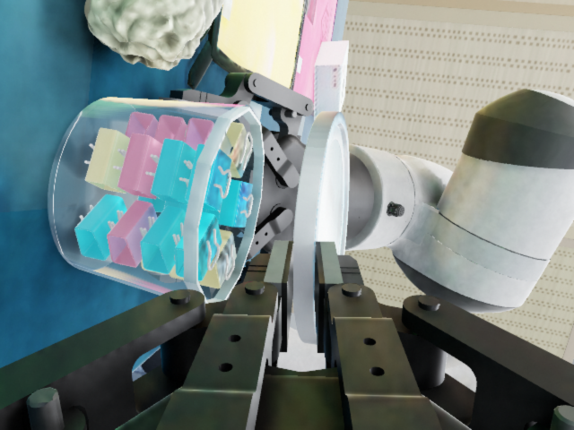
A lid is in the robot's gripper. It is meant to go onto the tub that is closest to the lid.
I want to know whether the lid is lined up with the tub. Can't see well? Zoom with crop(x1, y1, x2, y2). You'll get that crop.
crop(90, 90, 430, 430)
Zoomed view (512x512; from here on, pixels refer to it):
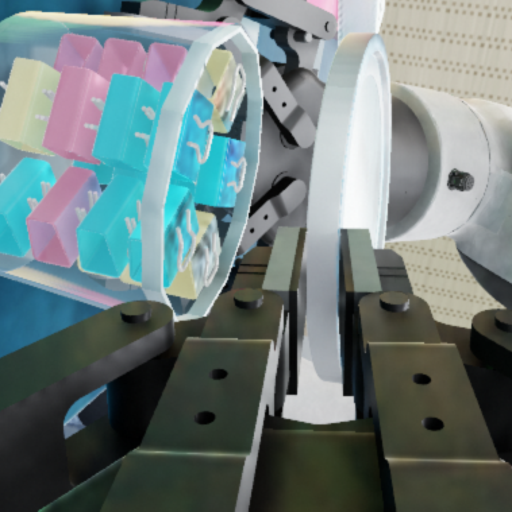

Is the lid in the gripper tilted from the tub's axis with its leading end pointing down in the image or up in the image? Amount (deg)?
6.1° down

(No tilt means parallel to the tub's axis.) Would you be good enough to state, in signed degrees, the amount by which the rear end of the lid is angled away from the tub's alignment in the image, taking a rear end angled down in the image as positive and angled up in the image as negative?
-6.1°

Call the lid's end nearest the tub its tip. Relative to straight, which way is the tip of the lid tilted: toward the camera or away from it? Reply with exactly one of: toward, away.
away

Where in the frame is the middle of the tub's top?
x=221, y=180

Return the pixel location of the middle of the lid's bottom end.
x=344, y=206

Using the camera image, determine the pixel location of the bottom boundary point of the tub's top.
x=193, y=329

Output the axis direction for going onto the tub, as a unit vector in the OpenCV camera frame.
[-0.97, -0.18, 0.17]

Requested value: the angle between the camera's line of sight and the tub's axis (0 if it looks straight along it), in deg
73.7

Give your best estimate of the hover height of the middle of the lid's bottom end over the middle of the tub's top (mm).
40.5
